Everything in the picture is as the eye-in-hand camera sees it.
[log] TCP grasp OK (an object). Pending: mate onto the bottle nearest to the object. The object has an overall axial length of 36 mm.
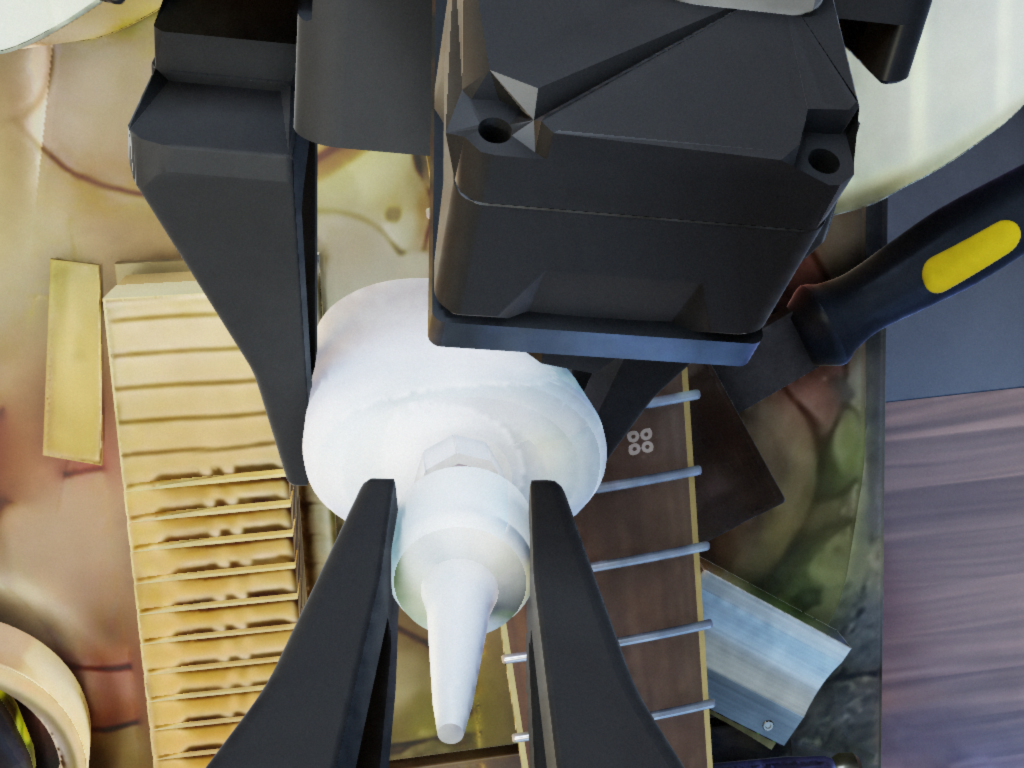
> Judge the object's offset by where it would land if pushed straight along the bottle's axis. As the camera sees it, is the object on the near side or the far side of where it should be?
the near side
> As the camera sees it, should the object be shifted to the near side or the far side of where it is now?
the far side
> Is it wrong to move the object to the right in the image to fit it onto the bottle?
No
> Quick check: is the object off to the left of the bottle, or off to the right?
It's off to the left.
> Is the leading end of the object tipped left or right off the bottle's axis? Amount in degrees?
8.1 degrees right
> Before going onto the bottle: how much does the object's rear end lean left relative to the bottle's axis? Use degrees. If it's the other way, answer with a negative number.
8.1
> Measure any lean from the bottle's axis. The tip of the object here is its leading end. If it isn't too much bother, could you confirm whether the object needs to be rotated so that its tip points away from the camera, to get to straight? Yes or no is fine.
Yes
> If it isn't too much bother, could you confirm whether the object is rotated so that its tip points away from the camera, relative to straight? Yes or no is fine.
No
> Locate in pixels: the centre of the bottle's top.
(462, 496)
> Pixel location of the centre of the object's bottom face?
(463, 527)
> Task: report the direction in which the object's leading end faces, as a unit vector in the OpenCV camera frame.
[0.00, -0.42, 0.91]
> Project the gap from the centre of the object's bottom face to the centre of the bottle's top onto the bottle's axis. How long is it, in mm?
19.6 mm
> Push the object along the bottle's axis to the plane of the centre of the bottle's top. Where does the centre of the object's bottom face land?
(452, 470)
